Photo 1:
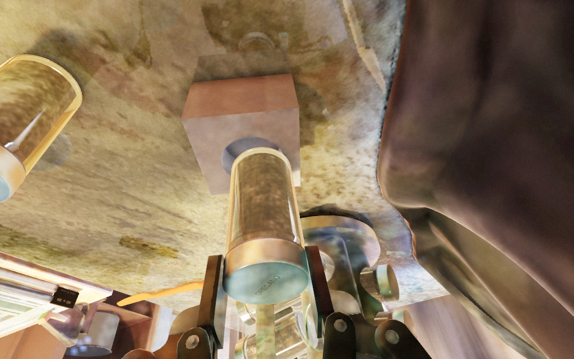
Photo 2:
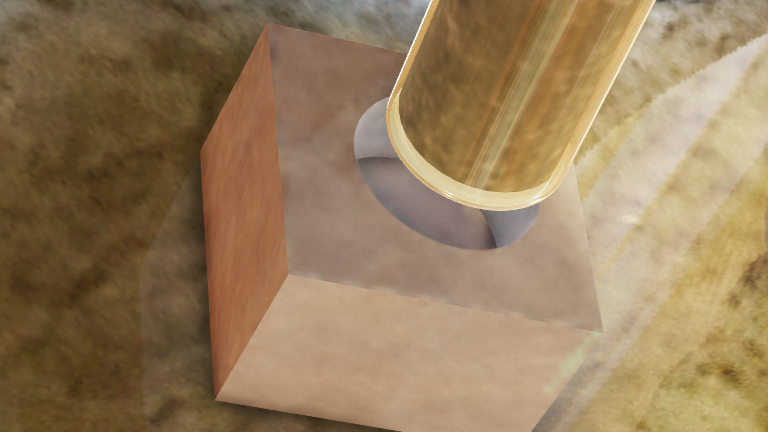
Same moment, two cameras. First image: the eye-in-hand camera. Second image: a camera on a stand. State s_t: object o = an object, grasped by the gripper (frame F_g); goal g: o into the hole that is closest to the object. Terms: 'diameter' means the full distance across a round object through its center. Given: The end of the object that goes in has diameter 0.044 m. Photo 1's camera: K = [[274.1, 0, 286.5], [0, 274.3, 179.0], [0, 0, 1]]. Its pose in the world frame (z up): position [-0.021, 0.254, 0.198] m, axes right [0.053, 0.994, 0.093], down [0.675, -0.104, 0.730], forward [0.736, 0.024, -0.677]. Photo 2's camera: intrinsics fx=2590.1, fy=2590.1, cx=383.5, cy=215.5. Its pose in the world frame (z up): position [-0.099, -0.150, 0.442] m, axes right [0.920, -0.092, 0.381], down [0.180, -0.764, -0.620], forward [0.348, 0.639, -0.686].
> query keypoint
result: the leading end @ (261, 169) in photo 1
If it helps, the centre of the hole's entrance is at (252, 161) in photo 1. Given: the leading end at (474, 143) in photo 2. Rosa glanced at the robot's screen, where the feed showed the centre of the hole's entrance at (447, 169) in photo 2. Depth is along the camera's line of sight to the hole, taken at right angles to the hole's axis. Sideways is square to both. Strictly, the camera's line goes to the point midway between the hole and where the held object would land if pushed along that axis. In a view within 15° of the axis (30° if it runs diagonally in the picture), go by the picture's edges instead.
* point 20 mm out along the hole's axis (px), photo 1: (253, 181)
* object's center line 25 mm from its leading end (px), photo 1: (262, 192)
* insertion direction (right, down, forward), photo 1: [-0.09, -0.73, 0.68]
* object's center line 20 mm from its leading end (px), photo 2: (502, 84)
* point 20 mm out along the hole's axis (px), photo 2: (483, 113)
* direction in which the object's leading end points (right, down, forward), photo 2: [-0.29, 0.64, 0.71]
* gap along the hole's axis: 4 mm
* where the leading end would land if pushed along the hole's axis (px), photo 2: (466, 155)
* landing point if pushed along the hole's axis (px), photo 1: (261, 165)

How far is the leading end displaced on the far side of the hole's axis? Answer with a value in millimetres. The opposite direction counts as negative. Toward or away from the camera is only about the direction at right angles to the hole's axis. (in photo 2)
+8

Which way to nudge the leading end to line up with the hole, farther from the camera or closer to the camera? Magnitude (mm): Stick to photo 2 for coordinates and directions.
8 mm closer

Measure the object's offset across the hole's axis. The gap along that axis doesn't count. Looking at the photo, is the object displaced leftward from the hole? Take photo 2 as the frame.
No

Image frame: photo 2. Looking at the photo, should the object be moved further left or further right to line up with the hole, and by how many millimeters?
Further left, 2 mm

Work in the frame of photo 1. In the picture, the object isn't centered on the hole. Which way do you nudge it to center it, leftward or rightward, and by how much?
Leftward, 6 mm

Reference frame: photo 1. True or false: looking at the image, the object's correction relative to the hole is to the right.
False
